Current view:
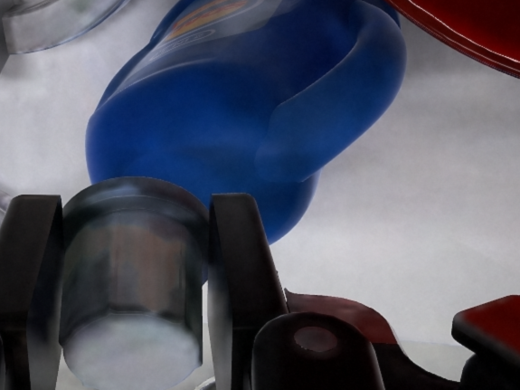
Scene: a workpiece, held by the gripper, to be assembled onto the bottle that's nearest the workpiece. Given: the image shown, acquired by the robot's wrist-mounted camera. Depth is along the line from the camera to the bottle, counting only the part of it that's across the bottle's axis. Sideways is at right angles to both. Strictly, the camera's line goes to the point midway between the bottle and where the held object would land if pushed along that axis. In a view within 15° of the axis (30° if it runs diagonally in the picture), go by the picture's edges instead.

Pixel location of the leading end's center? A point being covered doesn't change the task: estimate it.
(135, 236)
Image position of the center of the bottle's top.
(176, 204)
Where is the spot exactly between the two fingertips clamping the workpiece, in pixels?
(135, 251)
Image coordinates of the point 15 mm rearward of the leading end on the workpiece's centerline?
(133, 307)
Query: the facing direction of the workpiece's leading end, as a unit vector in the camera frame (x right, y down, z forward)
[-0.02, -0.64, 0.77]
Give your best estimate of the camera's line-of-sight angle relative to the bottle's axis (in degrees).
34.5
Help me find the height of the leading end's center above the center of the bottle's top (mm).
24.8
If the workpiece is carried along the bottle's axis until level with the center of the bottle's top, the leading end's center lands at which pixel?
(178, 166)
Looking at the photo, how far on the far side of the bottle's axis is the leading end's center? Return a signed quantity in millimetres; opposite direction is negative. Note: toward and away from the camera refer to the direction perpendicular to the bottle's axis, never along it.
-7.6
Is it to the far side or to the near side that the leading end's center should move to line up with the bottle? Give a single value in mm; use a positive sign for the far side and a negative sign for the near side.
7.6
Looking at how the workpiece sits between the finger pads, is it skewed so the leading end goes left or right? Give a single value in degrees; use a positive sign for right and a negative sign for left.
0.9
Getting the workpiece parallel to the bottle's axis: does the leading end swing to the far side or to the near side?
Far side
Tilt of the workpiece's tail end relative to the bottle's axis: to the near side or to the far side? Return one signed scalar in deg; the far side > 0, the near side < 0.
2.3
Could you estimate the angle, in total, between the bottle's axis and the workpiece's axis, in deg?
20.2
